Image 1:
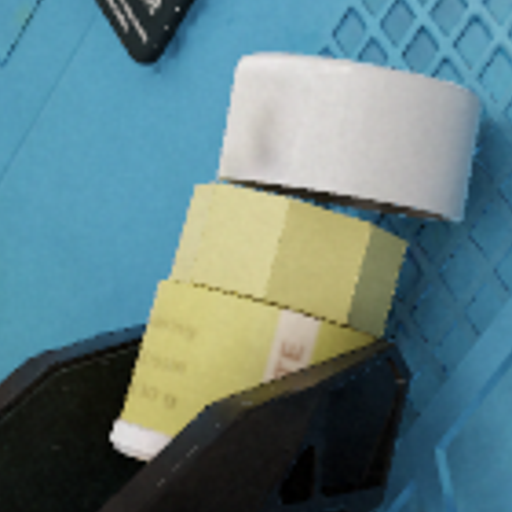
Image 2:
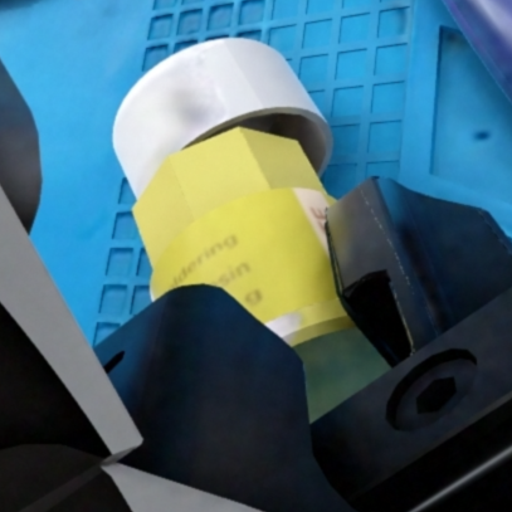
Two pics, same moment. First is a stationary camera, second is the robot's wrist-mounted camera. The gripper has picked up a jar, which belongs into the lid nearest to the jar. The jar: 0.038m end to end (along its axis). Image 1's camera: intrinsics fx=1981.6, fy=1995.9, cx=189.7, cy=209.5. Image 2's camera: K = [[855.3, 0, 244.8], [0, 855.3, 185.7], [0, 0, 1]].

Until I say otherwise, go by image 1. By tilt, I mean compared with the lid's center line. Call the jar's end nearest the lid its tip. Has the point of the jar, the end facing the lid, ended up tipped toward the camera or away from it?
Away from it

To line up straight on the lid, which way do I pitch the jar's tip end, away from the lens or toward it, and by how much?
Toward the lens, 3.8°

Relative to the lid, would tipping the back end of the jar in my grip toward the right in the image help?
Yes

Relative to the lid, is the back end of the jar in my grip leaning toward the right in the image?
No
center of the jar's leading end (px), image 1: (300, 213)
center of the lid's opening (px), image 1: (339, 199)
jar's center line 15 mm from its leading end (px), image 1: (271, 317)
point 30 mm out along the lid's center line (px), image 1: (303, 413)
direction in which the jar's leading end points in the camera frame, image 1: [0.27, -0.96, 0.09]
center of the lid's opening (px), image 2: (241, 181)
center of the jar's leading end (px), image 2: (222, 196)
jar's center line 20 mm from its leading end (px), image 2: (266, 292)
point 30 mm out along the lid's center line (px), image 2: (323, 328)
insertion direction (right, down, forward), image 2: [-0.41, -0.74, 0.53]
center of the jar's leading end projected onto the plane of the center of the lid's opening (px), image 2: (216, 183)
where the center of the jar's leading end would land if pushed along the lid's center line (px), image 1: (304, 193)
